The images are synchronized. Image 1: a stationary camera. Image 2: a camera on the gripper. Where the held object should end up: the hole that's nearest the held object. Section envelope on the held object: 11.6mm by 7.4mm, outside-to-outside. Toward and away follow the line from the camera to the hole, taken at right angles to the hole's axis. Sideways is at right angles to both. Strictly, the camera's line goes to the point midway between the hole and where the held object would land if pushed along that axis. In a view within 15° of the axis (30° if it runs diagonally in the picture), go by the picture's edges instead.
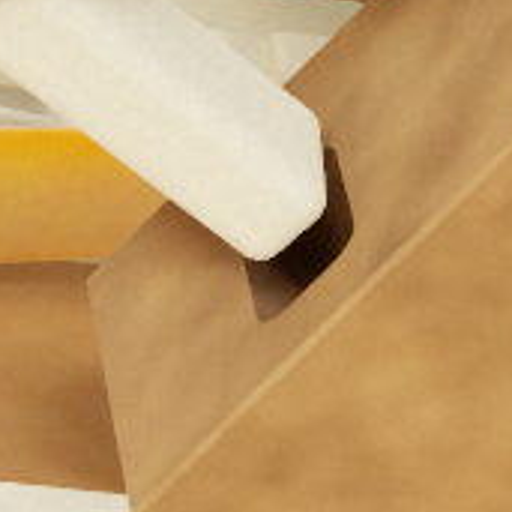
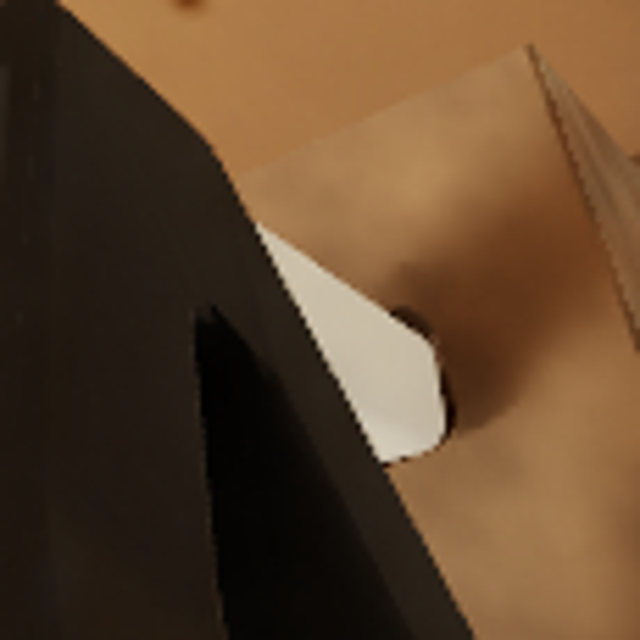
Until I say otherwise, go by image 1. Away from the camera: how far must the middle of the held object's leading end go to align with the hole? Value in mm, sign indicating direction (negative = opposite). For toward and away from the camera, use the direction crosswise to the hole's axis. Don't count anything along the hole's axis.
-1

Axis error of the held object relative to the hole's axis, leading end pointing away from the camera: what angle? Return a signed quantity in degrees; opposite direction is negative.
+1

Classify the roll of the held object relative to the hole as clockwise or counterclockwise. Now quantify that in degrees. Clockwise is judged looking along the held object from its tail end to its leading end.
clockwise, 6 degrees

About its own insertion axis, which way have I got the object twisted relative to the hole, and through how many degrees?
Clockwise, through 6 degrees.

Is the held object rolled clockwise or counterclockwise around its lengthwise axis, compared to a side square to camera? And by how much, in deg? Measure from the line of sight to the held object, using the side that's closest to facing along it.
clockwise, 25 degrees
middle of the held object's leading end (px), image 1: [295, 196]
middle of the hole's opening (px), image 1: [296, 233]
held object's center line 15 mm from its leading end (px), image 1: [135, 72]
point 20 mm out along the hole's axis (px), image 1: [78, 70]
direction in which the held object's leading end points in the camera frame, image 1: [0.69, 0.58, 0.44]
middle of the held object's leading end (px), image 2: [359, 414]
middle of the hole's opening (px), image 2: [343, 403]
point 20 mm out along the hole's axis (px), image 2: [180, 304]
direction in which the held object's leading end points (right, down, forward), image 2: [0.59, 0.38, 0.71]
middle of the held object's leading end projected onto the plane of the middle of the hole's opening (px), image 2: [369, 420]
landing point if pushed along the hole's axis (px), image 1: [310, 207]

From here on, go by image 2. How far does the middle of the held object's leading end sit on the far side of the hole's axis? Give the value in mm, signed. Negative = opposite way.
-2
